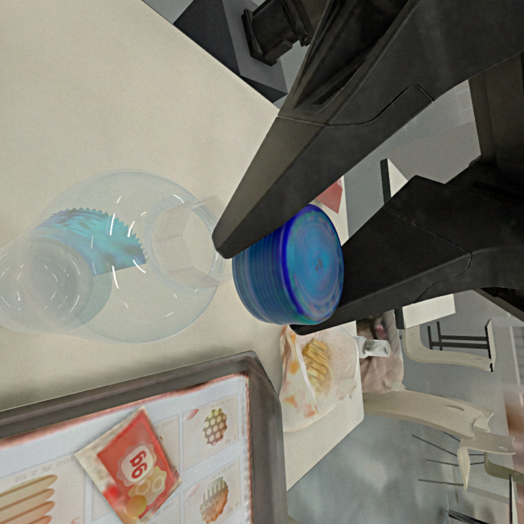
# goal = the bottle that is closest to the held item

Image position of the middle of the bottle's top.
(217, 240)
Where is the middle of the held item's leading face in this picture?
(271, 267)
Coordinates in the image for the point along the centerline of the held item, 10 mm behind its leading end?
(300, 264)
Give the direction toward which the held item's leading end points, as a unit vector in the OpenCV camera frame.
[-0.72, 0.08, 0.69]
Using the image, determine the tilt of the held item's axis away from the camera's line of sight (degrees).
51
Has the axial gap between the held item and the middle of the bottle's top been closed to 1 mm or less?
No
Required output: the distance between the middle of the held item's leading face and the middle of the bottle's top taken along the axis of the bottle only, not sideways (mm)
11.8
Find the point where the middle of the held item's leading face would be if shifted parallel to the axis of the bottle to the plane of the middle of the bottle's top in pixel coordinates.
(242, 271)
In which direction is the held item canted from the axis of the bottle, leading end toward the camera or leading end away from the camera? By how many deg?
3° away
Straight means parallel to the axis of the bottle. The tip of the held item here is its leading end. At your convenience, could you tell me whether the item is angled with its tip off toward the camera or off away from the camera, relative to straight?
Away
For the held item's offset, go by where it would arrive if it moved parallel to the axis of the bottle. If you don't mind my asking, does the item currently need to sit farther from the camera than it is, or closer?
closer
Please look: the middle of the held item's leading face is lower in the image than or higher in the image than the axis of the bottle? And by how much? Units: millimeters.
11.0 mm lower
